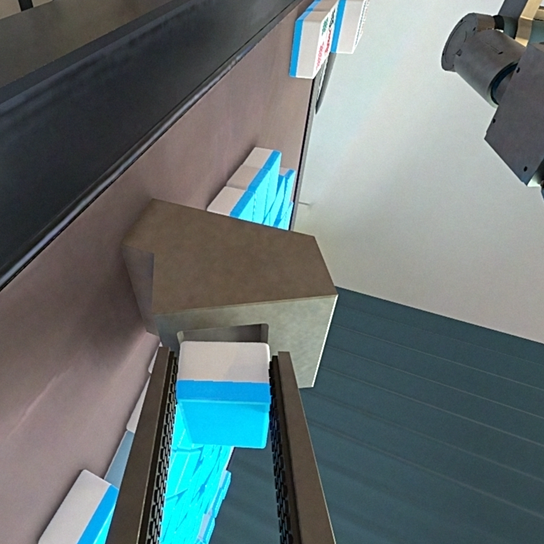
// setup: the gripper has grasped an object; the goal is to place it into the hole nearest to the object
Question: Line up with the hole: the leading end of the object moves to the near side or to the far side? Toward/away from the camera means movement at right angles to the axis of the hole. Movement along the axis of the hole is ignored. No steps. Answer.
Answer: near side

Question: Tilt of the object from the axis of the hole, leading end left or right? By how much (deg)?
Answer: 7° right

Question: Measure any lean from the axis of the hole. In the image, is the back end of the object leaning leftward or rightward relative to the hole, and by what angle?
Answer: Leftward, 7°

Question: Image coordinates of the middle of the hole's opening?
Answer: [225, 359]

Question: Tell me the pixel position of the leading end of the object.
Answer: [225, 371]

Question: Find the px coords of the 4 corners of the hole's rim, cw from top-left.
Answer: [176, 331], [269, 322], [265, 382], [190, 388]

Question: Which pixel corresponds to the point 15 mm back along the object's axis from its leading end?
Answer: [225, 402]

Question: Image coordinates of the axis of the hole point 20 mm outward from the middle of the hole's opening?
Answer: [230, 402]

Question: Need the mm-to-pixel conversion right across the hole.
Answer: 2.2

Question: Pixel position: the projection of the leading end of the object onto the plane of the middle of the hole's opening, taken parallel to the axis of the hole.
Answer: [225, 365]
